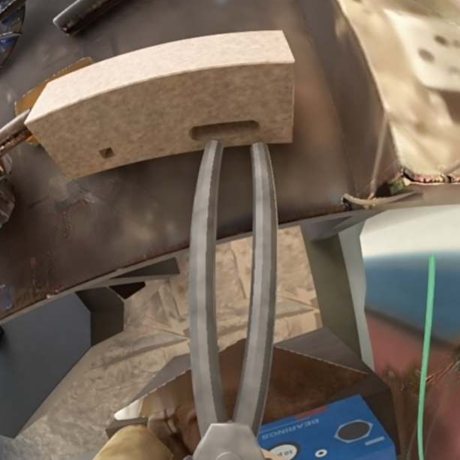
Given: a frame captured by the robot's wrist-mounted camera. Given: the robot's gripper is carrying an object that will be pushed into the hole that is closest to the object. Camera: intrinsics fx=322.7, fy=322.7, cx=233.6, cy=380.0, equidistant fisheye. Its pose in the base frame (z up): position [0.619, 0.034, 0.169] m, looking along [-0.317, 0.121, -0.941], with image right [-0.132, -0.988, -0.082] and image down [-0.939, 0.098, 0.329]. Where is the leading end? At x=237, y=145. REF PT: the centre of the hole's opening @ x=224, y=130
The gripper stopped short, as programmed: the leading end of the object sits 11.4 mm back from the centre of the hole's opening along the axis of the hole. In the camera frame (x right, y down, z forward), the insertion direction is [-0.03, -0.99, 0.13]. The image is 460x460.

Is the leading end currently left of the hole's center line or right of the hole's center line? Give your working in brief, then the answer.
Leading end at x=237, y=145, hole at x=224, y=130
Gap along the axis ≈ 11.4 mm
Pushed straight in, it lands at x=235, y=129
Its miss has a component of 11.5 px right
Scale that way ≈ 2.34 px/mm
Offset = 11.5 / 2.34 = 4.9 mm
Answer: Right
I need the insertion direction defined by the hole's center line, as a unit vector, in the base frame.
[0.89, -0.05, -0.45]
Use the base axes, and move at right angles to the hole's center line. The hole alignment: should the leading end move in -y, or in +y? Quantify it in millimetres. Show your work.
Move right ≈ -4.9 mm, along [-0.09, -0.99, -0.07]
Move away from the camera ≈ -0.1 mm, along [-0.44, 0.11, -0.89]
y: -4.9 × -0.99 + -0.1 × 0.11 = 4.8 mm
Answer: +y, 4.8 mm
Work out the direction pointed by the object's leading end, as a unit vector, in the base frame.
[0.93, -0.12, -0.34]
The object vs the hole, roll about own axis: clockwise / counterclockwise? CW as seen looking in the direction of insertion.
Clockwise
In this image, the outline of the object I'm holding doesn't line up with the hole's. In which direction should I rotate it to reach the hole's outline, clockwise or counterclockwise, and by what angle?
Counterclockwise, 8°.
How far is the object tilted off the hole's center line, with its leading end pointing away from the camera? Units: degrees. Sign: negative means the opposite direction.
-7
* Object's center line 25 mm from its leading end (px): x=235, y=192
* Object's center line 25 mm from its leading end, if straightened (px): x=239, y=187
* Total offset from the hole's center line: 4.9 mm
